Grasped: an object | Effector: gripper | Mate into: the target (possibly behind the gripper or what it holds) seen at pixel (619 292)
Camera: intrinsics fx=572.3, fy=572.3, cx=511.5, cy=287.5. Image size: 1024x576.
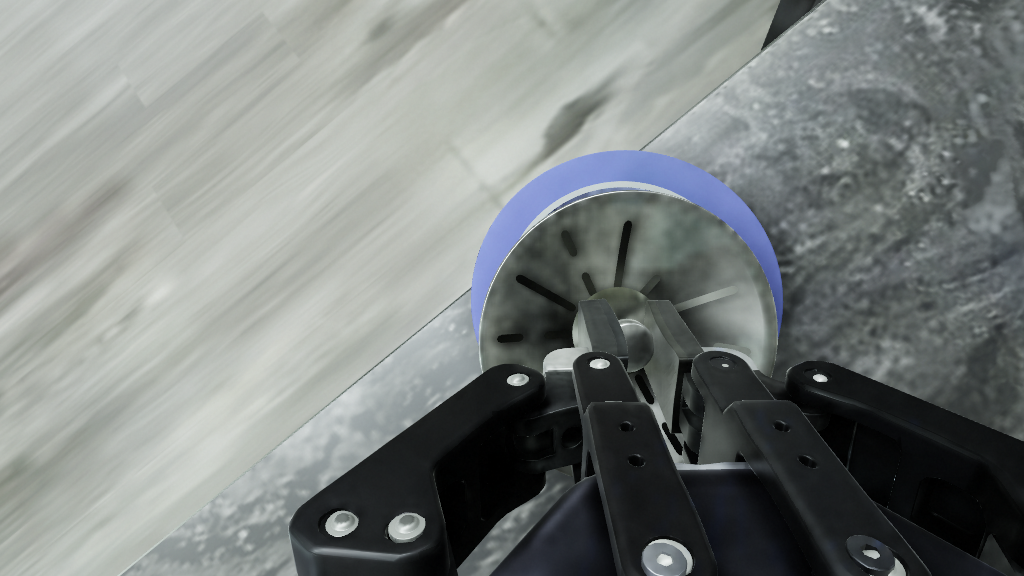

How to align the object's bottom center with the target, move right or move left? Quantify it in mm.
Right, 1.2 mm
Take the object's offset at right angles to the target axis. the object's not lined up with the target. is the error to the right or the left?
to the left
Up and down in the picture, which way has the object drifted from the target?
Down
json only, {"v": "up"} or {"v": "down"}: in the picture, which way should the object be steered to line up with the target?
{"v": "up"}
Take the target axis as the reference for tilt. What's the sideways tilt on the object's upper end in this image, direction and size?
Right, 12°
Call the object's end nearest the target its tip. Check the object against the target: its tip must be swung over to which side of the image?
Right
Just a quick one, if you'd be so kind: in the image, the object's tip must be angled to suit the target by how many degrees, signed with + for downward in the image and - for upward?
+18°
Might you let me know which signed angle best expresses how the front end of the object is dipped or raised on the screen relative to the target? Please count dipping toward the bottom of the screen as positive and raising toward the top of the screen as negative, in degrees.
-18°
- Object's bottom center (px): (616, 330)
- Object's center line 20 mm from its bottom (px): (631, 344)
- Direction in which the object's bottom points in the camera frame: [-0.03, -0.12, 0.99]
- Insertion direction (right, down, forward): [0.18, 0.19, 0.97]
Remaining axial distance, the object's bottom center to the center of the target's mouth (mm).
Can't tell exactly when looking along the axis: about 12 to 33 mm. A look from the side would help.
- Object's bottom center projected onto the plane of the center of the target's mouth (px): (616, 336)
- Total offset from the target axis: 15.0 mm
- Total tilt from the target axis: 21°
